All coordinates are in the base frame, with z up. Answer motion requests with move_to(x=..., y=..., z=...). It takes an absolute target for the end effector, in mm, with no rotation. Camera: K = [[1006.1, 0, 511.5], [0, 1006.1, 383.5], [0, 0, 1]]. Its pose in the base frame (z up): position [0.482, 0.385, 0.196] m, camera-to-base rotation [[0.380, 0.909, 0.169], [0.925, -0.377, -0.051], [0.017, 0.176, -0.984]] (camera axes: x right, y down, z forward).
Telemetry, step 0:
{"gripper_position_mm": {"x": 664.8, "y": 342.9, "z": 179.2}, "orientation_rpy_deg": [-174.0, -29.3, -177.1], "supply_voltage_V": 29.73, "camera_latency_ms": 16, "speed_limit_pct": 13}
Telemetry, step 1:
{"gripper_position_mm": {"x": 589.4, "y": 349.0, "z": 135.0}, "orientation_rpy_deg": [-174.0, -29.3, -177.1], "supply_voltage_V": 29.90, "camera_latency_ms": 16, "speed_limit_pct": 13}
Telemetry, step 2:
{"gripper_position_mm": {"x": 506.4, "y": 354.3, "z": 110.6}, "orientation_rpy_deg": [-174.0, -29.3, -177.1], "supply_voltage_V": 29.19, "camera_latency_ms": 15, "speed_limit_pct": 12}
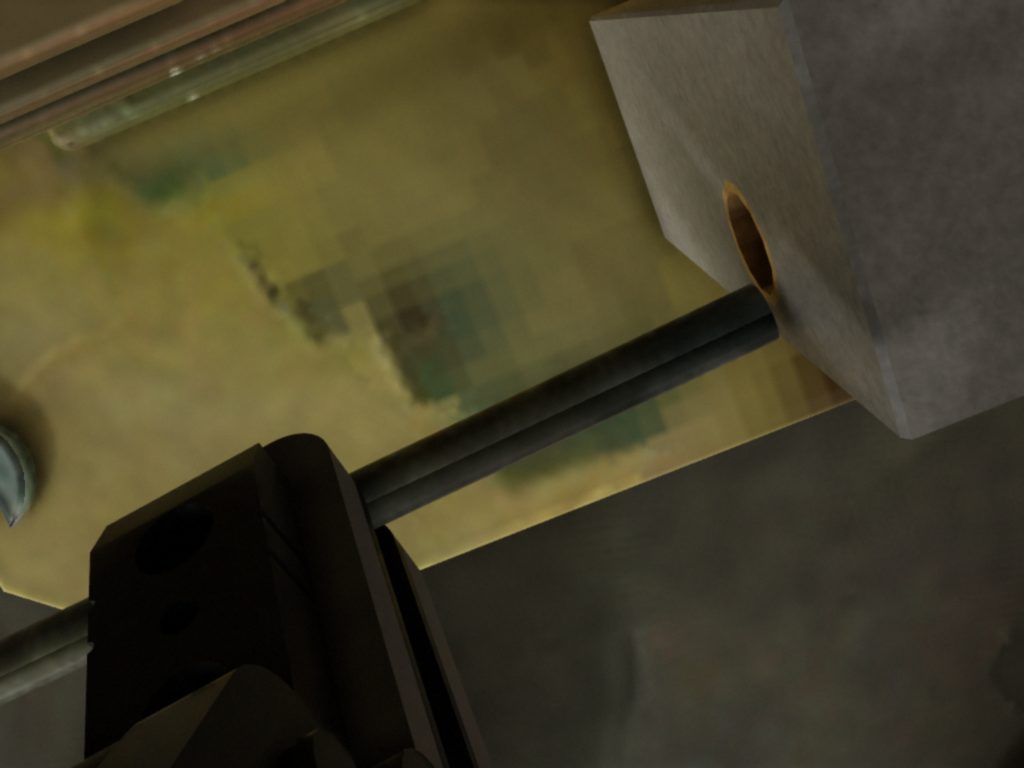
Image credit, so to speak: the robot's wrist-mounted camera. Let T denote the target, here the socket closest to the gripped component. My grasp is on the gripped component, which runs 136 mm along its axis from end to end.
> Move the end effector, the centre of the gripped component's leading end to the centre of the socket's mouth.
move_to(x=500.5, y=356.0, z=107.2)
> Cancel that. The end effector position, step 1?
{"x": 589.4, "y": 349.0, "z": 135.0}
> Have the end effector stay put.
move_to(x=506.4, y=354.3, z=110.6)
